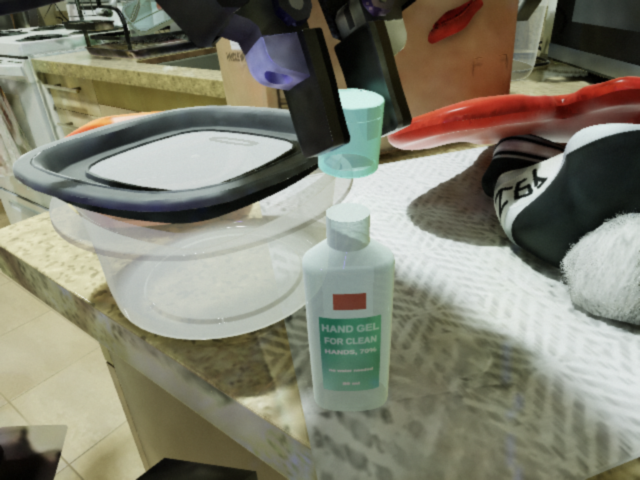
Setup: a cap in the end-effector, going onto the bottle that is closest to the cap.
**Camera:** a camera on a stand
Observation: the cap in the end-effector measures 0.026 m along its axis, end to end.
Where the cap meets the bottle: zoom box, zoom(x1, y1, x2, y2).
zoom(220, 60, 420, 260)
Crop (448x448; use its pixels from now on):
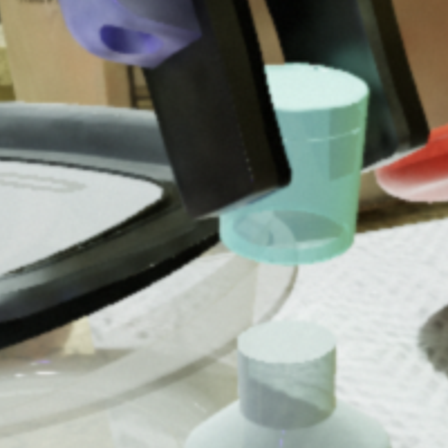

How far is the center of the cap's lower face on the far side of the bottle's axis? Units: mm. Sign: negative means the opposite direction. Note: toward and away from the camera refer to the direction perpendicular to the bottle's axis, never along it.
0.1

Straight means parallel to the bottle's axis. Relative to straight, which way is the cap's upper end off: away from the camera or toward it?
Its upper end is off toward the camera.

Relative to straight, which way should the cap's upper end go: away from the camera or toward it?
Its upper end should go away from the camera.

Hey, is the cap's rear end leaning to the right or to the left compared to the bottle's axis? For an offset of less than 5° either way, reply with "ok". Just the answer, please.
ok

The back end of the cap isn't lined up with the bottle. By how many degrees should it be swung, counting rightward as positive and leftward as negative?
-4°
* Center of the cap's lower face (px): (287, 236)
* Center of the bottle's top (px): (286, 340)
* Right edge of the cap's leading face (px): (354, 238)
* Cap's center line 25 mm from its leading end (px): (294, 87)
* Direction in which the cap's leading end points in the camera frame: [-0.01, 0.82, 0.57]

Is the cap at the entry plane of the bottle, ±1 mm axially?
No
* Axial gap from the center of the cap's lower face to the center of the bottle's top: 19.4 mm
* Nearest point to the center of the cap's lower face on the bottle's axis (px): (284, 236)
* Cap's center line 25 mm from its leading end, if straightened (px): (284, 83)
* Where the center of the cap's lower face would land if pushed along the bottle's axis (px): (289, 340)
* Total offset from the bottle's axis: 0.5 mm
